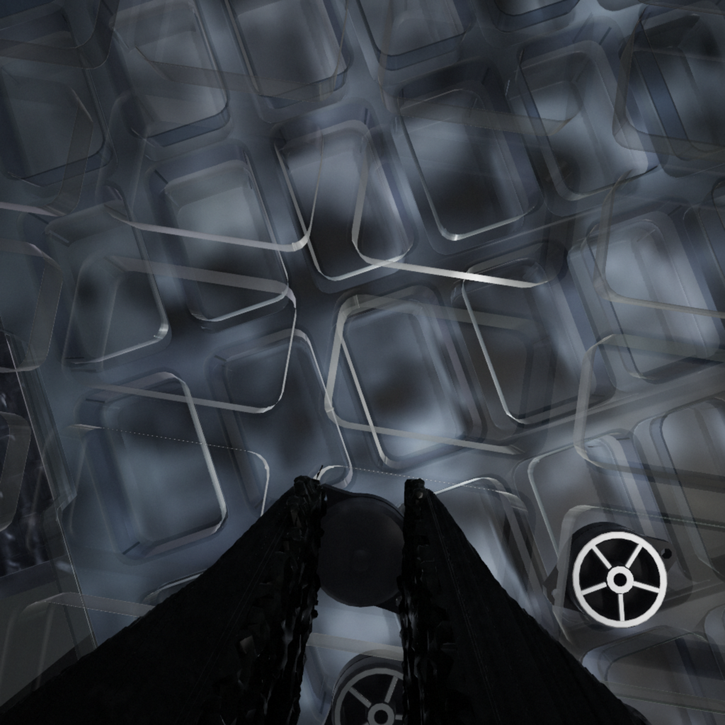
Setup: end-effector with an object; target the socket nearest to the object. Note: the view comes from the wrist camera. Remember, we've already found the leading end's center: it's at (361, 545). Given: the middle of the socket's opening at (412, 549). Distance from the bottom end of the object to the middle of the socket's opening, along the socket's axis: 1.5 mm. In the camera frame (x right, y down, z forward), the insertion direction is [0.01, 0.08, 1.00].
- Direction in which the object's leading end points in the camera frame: [0.02, 0.03, 1.00]
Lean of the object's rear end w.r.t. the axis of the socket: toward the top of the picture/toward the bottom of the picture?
Down
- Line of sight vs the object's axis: 16°
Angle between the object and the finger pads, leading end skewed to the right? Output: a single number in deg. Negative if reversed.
-1
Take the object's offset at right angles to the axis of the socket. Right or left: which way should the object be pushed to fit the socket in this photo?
It should be pushed to the right.
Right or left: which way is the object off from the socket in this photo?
It's off to the left.
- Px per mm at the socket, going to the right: 5.4
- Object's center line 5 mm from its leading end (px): (360, 554)
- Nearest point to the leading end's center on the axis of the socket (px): (413, 551)
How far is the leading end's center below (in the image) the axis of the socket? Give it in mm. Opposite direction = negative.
-1.1
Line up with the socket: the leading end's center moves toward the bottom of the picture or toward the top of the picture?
Down
